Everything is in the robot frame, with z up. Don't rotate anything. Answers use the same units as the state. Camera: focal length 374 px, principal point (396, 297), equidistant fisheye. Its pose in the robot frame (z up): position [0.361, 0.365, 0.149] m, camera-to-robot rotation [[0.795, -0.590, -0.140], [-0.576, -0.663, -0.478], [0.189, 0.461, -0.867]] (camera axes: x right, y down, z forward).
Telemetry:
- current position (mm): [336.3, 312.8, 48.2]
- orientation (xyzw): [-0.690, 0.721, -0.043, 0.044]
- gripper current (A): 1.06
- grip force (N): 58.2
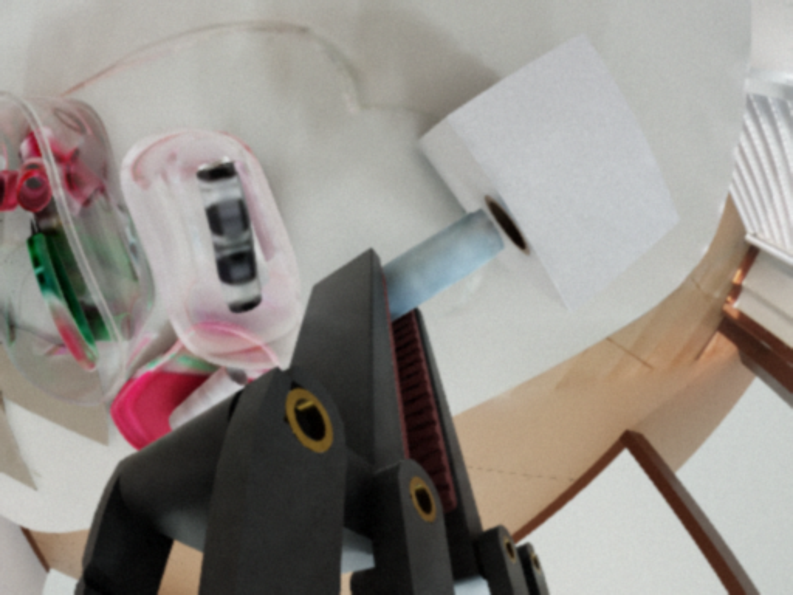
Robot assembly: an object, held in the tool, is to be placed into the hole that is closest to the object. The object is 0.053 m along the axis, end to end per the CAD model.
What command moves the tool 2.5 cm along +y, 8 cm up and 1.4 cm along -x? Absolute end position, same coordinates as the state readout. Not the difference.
[322.3, 337.8, 128.2]
